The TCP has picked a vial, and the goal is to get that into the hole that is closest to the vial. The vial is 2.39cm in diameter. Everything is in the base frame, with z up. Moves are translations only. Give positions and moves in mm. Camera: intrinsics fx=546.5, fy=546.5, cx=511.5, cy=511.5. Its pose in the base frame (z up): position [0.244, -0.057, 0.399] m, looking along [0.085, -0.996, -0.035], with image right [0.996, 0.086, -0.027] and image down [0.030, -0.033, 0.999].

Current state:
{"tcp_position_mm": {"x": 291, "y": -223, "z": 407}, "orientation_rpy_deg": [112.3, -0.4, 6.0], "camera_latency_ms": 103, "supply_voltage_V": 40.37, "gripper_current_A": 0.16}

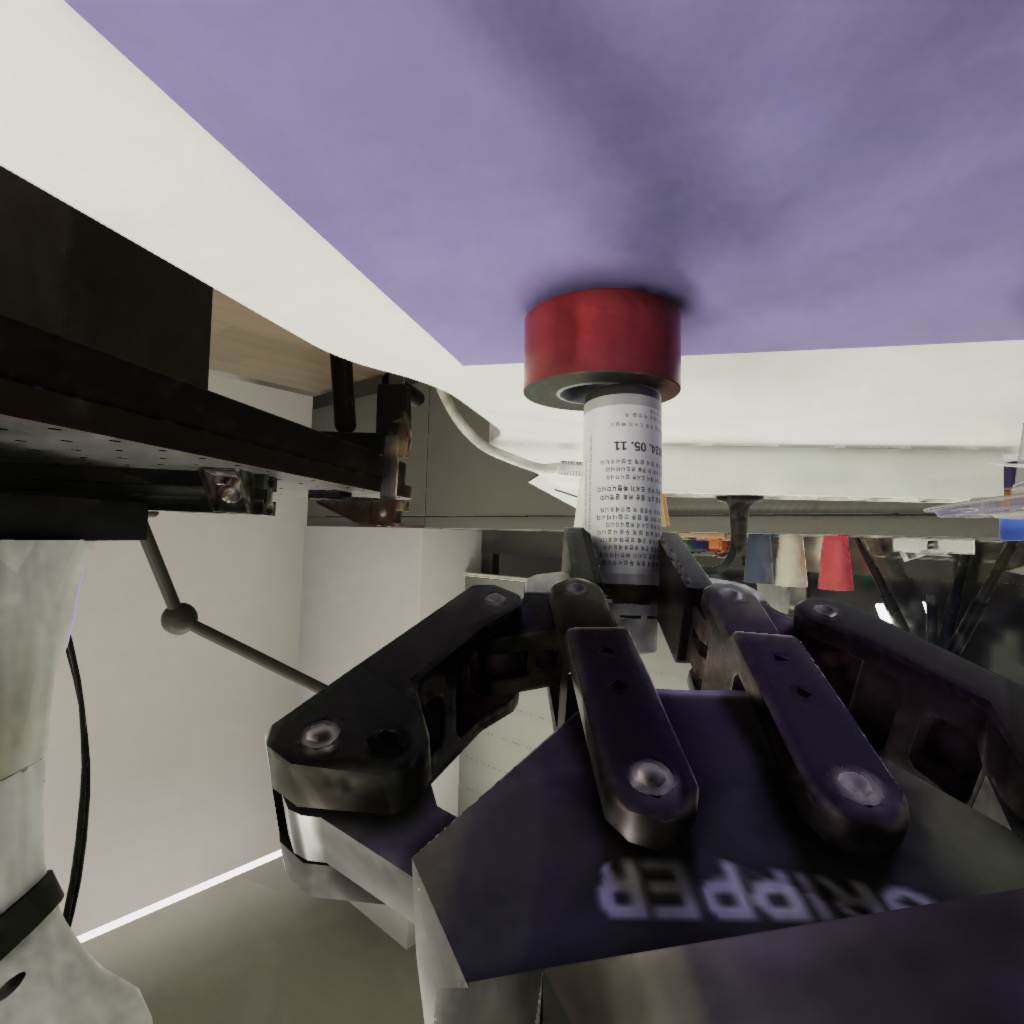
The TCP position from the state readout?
{"x": 291, "y": -223, "z": 407}
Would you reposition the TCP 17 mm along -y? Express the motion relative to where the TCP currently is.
{"x": 0, "y": -17, "z": 0}
